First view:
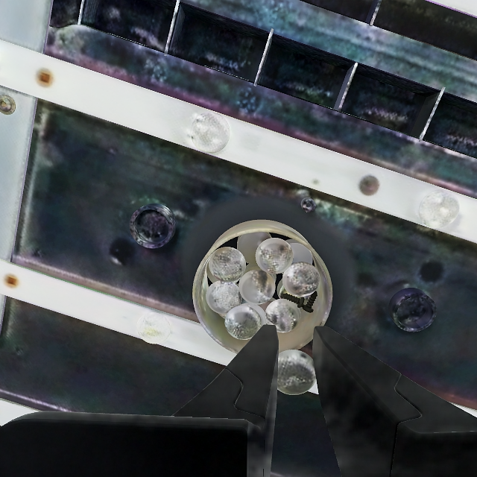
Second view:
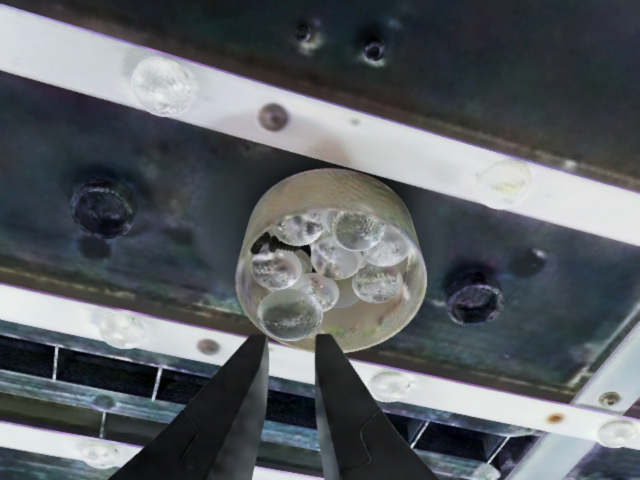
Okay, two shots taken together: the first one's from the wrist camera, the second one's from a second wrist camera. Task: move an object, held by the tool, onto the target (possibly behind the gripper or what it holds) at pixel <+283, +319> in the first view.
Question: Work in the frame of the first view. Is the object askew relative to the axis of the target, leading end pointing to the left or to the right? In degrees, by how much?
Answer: 1° right
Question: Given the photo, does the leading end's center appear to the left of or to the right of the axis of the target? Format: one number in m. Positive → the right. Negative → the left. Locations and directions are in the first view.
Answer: 0.000
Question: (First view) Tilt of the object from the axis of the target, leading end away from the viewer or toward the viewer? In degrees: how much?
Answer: 2° away
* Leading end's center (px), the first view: (292, 370)
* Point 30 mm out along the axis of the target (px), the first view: (289, 361)
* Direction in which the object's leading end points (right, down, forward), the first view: [0.07, -0.22, 0.97]
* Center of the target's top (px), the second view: (297, 229)
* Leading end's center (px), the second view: (290, 312)
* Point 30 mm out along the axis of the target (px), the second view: (292, 300)
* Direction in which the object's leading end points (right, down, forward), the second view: [-0.01, -0.62, 0.79]
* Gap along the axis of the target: 0.035 m
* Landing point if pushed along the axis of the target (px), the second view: (295, 229)
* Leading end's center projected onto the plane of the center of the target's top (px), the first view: (284, 319)
